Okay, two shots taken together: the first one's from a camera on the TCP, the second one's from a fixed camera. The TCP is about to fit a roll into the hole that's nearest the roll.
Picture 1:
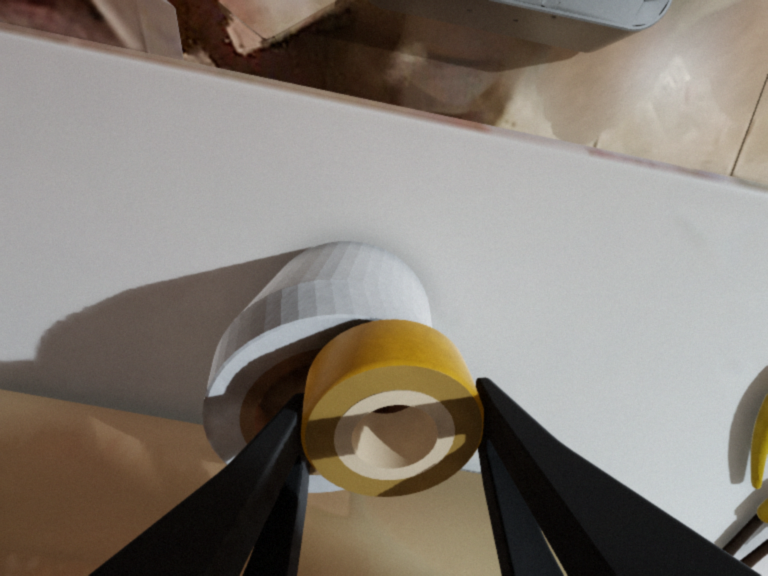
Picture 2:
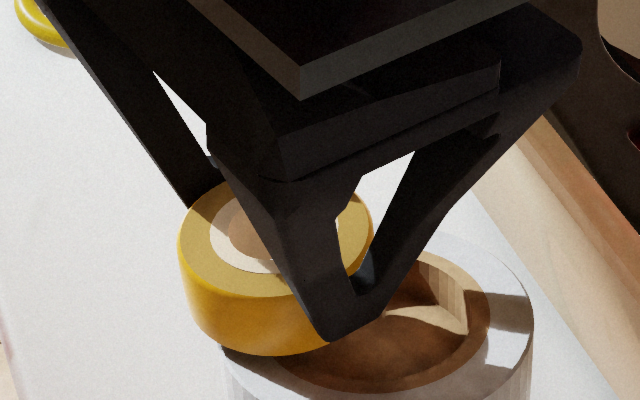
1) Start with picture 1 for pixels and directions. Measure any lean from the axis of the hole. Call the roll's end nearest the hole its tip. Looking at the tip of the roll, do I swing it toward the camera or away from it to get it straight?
Toward
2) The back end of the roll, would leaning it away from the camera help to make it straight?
Yes
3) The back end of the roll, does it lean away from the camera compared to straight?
No
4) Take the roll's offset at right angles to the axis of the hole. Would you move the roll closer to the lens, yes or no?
No
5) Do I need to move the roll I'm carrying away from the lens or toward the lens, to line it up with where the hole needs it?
I need to move it away from the lens.
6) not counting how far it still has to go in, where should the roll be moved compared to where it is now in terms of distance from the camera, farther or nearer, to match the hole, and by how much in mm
farther, 13.2 mm
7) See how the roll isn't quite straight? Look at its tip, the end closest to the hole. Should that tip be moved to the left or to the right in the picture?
Left
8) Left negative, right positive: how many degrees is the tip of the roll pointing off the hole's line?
5°
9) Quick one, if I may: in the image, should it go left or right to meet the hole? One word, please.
left
